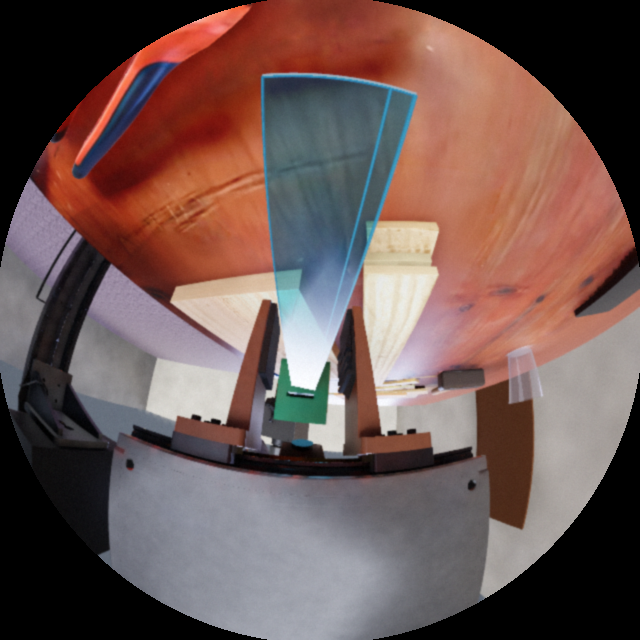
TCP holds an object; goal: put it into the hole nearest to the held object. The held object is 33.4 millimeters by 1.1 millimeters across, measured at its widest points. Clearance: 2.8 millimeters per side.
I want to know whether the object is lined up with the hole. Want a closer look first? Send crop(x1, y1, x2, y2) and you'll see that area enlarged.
crop(240, 330, 340, 430)
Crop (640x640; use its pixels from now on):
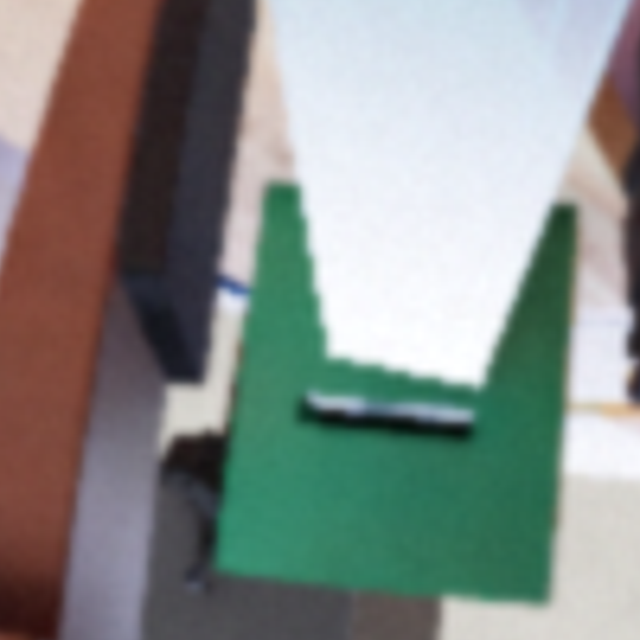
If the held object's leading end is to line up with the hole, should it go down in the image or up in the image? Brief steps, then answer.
Leading end at (405, 368), hole at (384, 417)
Gap along the axis ≈ 2.8 mm
Pushed straight in, it lands at (406, 370)
Its miss has a component of 47.1 px up in the image
Scale that way ≈ 4.43 px/mm
Offset = 47.1 / 4.43 = 10.6 mm
Answer: down
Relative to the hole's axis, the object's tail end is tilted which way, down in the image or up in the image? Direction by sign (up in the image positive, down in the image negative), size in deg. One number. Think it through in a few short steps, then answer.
Leading end at (405, 368)
50 mm back along its center line: (409, 321)
If it were straight, that would be at (371, 326)
The difference has a component of 5.4 px up in the image
At about 5.24 px/mm, that's 5.4 / 5.24 = 1.0 mm
Its tail end leans asin(1.0 / 50) = 1° that way, so its leading end points down in the image
Answer: 1
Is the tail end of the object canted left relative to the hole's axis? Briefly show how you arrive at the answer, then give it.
Leading end at (405, 368)
50 mm back along its center line: (409, 321)
If it were straight, that would be at (371, 326)
The difference has a component of 37.6 px right
At about 5.34 px/mm, that's 37.6 / 5.34 = 7.0 mm
Its tail end leans asin(7.0 / 50) = 8° that way, so its leading end points left
Answer: no
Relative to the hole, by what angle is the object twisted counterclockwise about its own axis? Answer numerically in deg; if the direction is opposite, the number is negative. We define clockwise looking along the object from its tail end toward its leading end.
-6
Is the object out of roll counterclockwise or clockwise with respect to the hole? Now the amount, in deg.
clockwise, 6 degrees
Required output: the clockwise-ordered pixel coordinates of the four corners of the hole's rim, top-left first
(299, 393), (473, 410), (471, 440), (295, 422)
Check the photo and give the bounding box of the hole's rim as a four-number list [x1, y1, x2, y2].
[295, 393, 473, 440]
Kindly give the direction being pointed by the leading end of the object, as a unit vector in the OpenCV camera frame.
[-0.09, 0.46, 0.88]
